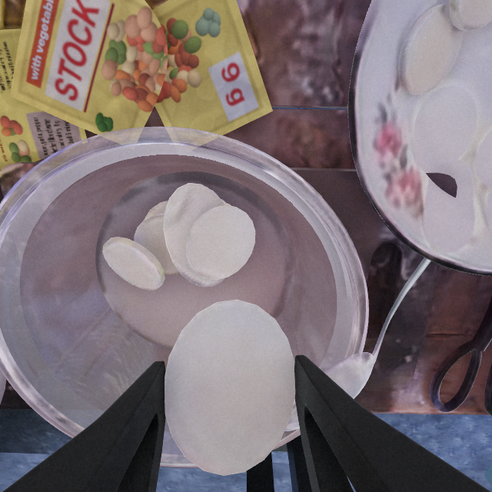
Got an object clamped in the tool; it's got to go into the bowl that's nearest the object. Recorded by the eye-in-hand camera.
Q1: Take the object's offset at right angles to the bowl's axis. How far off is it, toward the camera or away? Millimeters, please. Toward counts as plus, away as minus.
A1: +16.1 mm
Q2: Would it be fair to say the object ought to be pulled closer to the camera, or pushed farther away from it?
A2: pushed
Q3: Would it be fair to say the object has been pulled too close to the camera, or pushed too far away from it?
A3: pulled
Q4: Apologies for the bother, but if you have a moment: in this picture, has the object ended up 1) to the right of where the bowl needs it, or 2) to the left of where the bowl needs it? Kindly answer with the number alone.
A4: 1
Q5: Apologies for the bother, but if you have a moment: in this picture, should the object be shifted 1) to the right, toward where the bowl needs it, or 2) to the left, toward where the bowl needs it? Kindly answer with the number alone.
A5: 2
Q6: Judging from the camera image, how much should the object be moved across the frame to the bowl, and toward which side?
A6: 24.9 mm toward the left
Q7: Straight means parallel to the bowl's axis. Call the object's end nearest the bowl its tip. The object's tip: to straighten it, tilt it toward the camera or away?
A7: Toward, by 27°.
